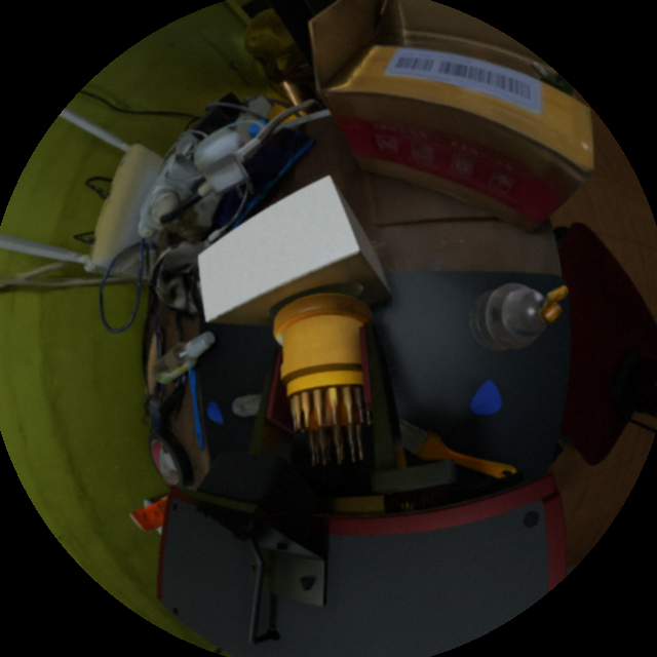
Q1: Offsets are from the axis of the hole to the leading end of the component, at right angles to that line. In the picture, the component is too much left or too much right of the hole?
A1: Too much right

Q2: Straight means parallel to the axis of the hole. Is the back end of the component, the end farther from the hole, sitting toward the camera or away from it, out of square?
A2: Toward the camera

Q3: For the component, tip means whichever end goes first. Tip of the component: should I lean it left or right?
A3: Left.

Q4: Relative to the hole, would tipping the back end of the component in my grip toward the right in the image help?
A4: Yes

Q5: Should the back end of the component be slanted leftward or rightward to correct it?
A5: It should be slanted rightward.
